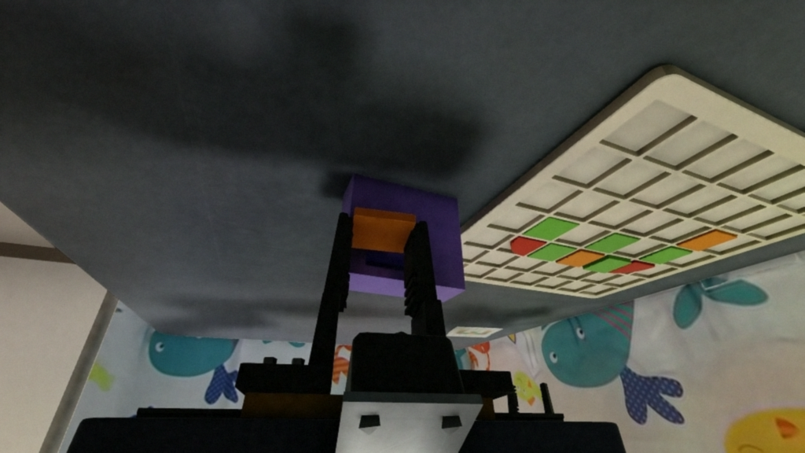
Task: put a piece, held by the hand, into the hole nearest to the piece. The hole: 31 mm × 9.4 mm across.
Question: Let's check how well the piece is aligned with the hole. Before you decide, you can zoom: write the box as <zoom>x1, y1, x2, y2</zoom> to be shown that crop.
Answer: <zoom>280, 140, 450, 310</zoom>
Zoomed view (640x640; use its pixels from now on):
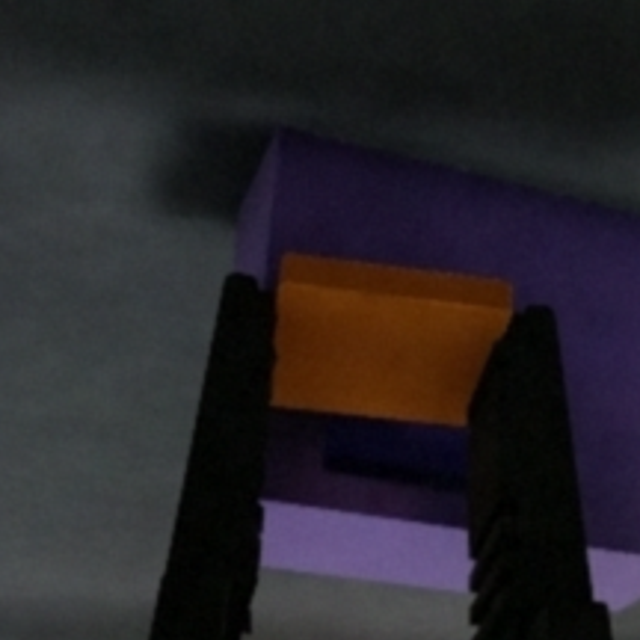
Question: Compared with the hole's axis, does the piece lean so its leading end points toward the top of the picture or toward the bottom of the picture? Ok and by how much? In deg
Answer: Down, 6°
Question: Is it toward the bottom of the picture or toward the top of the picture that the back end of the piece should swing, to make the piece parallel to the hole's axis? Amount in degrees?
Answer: Down, 6°
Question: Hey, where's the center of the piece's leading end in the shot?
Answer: (366, 402)
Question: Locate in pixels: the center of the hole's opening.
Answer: (434, 455)
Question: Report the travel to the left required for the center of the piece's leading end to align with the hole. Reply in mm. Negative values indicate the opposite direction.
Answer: -12.7
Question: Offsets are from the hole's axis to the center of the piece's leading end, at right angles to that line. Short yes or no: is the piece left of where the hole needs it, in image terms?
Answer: Yes
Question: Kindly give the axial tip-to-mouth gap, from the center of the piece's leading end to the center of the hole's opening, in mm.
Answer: 8.5 mm
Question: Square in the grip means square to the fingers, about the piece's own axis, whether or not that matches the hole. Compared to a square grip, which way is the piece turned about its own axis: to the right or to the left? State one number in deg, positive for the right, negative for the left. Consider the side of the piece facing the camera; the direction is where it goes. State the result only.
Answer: -1
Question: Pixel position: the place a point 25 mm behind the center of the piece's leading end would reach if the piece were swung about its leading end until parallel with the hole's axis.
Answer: (438, 314)
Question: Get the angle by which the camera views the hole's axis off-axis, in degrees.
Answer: 31°
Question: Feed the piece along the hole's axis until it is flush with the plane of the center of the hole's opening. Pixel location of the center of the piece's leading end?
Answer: (346, 427)
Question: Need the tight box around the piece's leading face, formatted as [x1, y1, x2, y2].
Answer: [262, 375, 466, 428]
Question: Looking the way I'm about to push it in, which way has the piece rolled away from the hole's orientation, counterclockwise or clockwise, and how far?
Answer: Clockwise, 2°.
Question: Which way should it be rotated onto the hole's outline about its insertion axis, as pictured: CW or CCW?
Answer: CCW
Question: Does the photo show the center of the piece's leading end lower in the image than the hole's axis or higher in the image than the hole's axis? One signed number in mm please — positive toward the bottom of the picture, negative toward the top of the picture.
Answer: -2.1
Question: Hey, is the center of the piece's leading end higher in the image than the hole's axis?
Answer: Yes
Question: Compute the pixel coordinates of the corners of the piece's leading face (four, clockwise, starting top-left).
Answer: (265, 375), (466, 398), (466, 428), (262, 406)
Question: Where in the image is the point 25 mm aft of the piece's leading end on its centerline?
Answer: (397, 288)
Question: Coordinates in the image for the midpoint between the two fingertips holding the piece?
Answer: (383, 334)
